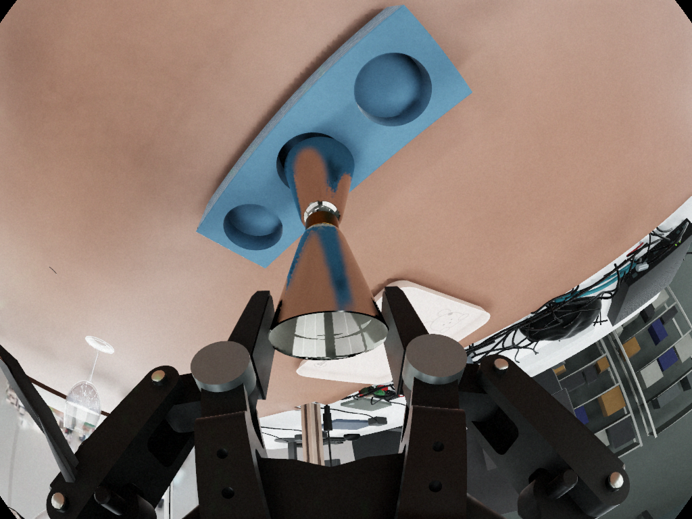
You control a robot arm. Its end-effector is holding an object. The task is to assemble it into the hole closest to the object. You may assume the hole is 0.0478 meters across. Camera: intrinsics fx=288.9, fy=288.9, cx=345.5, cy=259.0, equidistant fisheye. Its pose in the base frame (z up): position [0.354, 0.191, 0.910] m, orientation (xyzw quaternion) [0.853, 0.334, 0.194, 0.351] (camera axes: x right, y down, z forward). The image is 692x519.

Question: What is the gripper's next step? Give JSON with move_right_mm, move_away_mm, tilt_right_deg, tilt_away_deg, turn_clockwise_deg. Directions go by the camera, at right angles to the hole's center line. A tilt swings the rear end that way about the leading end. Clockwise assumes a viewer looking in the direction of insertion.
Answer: {"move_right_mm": -4.6, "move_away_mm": 0.2, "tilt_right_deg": 0, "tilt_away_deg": -4, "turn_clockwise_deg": 0}
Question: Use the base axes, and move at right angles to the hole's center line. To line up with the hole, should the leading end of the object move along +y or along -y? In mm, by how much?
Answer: -y, 3 mm
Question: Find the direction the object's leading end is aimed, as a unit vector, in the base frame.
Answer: [-0.04, 0.05, -1.00]
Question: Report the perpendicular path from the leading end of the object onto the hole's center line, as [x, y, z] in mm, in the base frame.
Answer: [-3.2, -3.3, 0.0]
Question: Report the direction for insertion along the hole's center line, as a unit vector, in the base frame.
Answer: [0.00, 0.00, -1.00]
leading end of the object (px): [319, 167]
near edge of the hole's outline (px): [311, 132]
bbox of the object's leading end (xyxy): [284, 136, 354, 194]
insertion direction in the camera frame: [-0.10, -0.73, 0.68]
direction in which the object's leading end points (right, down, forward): [-0.09, -0.77, 0.63]
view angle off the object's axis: 33°
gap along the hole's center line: 4 mm
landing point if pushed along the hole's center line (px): [319, 165]
